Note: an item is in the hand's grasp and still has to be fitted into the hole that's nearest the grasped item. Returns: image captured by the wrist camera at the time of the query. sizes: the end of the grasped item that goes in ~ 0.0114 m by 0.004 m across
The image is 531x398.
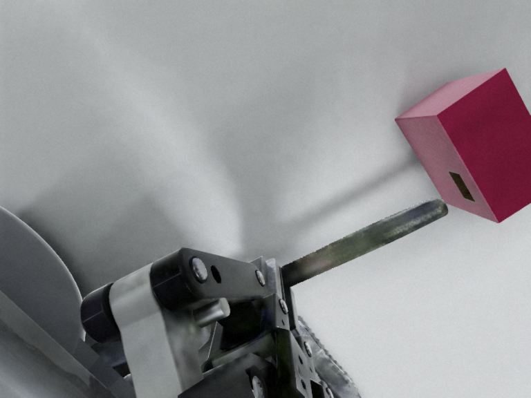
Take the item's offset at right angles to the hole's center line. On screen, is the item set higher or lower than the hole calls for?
lower
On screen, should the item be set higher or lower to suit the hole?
higher
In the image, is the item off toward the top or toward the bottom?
Bottom
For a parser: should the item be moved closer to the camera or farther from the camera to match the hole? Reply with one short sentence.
It should be moved closer to the camera.
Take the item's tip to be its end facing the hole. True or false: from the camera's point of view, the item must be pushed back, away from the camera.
False
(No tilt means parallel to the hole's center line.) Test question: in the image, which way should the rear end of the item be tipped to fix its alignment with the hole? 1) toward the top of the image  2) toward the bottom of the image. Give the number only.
2
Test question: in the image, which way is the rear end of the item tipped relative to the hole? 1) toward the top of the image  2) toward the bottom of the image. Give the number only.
1
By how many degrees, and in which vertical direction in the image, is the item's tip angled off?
9° down
